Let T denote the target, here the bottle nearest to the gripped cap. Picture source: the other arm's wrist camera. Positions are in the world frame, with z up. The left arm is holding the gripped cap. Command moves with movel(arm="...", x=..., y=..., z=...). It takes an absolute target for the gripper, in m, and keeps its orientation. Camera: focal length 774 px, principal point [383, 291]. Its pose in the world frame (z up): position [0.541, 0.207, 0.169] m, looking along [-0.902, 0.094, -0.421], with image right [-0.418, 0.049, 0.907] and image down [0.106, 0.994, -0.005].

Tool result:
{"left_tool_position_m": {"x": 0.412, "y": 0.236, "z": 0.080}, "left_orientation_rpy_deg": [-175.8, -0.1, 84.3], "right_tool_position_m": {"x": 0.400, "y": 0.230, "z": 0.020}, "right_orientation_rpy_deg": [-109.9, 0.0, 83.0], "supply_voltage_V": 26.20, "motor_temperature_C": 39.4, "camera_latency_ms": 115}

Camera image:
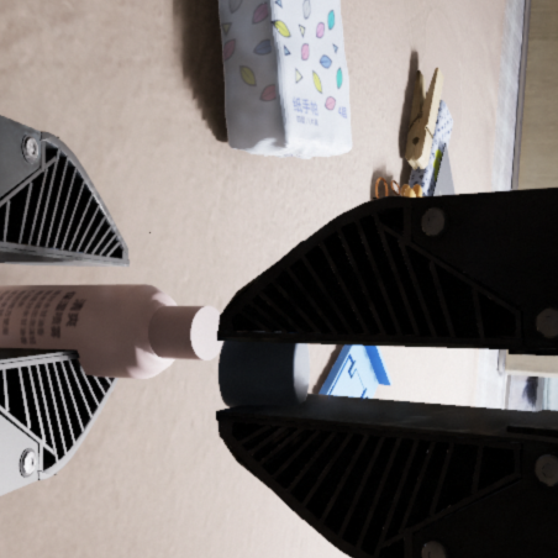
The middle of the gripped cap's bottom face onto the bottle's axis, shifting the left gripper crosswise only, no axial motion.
movel(arm="left", x=0.407, y=0.229, z=0.080)
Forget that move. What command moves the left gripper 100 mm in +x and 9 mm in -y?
movel(arm="left", x=0.512, y=0.227, z=0.080)
